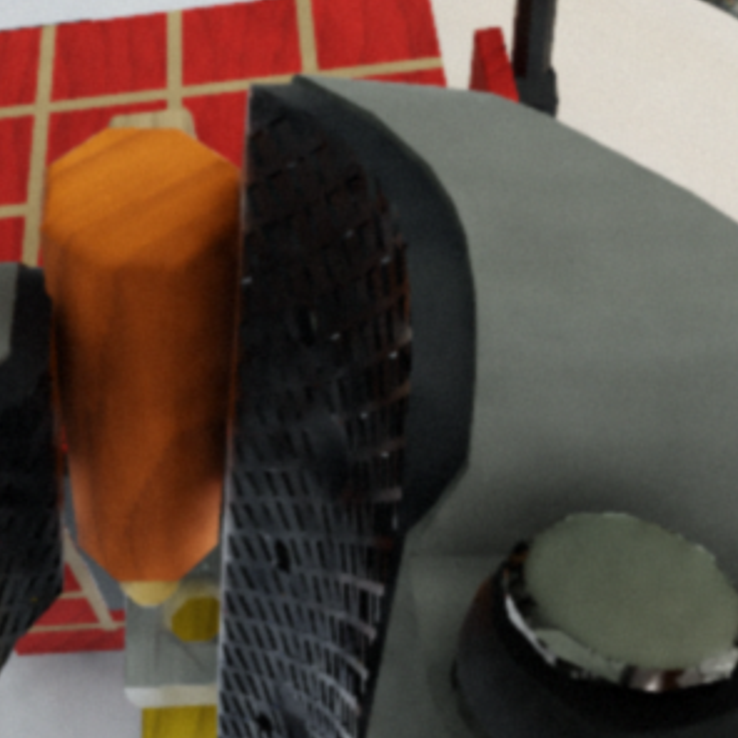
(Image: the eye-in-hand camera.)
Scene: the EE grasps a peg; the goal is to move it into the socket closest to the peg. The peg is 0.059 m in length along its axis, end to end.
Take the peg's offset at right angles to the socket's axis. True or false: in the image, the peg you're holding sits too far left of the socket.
True
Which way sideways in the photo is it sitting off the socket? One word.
left
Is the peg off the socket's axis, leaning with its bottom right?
no
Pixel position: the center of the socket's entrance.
(195, 606)
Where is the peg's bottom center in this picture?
(149, 593)
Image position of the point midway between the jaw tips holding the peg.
(145, 309)
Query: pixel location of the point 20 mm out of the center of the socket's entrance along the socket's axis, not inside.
(168, 528)
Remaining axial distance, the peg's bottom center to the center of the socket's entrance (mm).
6.0 mm
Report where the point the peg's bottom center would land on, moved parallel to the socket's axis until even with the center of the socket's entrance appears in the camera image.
(158, 614)
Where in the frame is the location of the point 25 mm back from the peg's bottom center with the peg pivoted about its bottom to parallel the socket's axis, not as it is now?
(102, 484)
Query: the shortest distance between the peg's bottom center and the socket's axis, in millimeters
4.3
